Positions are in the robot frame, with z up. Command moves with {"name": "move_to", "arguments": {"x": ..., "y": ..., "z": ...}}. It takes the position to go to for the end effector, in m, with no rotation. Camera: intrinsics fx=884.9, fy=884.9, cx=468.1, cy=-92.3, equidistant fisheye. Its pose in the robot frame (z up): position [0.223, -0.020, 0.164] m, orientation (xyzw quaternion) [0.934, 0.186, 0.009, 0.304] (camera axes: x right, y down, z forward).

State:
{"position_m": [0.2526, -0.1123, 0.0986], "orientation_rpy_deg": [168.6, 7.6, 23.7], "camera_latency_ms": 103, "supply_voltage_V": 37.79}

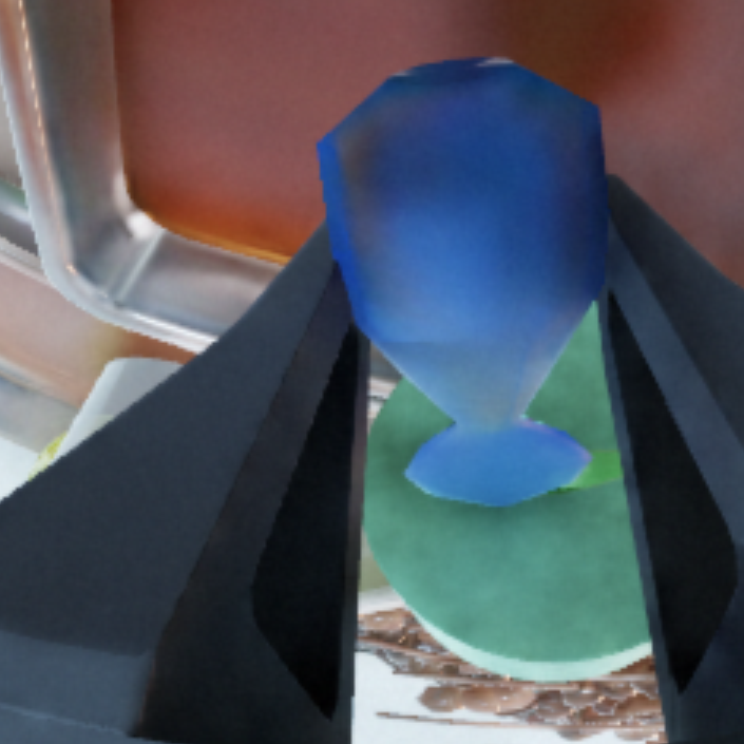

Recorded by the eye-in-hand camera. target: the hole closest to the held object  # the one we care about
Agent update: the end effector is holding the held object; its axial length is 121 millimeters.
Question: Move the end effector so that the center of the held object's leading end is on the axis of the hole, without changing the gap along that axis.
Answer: {"name": "move_to", "arguments": {"x": 0.2621, "y": -0.1079, "z": 0.0922}}
